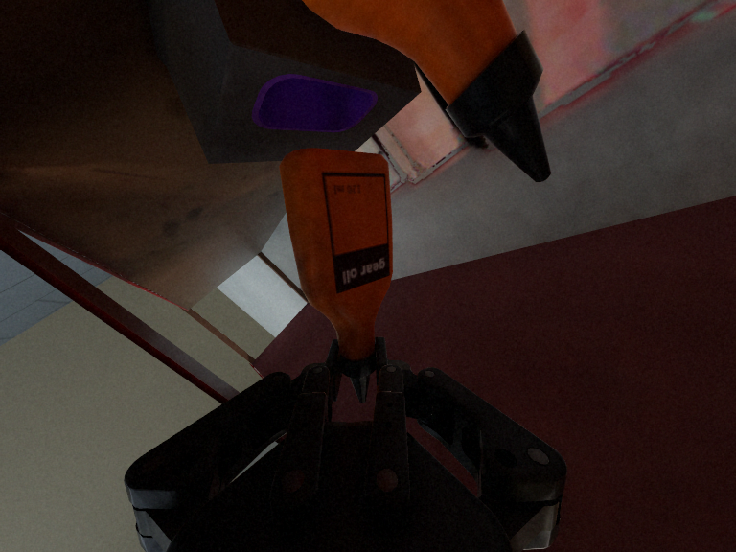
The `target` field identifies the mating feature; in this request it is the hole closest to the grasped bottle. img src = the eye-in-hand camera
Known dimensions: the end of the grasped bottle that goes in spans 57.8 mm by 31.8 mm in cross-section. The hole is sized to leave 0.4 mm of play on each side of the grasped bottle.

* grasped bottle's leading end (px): x=336, y=157
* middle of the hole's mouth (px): x=320, y=110
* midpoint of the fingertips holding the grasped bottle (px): x=359, y=351
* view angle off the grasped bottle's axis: 79°
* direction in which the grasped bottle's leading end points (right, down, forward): [-0.08, -0.95, -0.30]
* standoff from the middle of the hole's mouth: 23 mm
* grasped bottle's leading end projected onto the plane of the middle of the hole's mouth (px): x=320, y=110
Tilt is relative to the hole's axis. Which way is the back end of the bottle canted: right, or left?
It's canted left.
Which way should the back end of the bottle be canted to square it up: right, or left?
It should be canted right.
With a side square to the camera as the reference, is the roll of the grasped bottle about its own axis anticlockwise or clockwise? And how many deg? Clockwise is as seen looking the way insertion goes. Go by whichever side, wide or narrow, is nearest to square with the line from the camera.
34° clockwise
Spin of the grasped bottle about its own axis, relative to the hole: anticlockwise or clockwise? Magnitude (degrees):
3° anticlockwise
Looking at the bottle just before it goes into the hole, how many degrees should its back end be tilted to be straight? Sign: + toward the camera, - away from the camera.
+8°
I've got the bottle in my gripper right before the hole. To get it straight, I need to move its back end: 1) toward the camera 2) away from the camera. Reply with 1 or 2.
1
